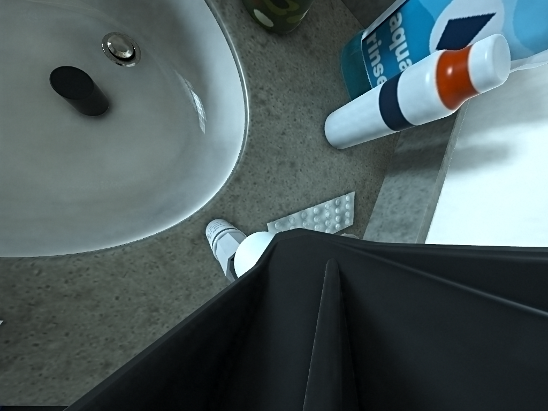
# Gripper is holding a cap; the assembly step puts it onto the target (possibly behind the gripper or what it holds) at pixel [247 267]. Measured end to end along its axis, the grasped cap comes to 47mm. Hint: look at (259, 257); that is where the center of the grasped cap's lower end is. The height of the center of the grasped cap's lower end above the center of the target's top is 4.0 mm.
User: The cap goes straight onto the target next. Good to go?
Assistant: No. Swing the cap's back end 6° to the left and 3° toward the top of the picture, pivoting on its leading end. Move the cap 5 mm to the left and 6 mm toward the bottom of the picture. Then slide it straight on.
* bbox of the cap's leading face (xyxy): [233, 231, 281, 283]
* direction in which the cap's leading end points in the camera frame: [-0.49, -0.10, 0.86]
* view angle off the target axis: 26°
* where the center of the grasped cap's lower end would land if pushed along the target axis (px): (256, 255)
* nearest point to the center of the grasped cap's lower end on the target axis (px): (249, 269)
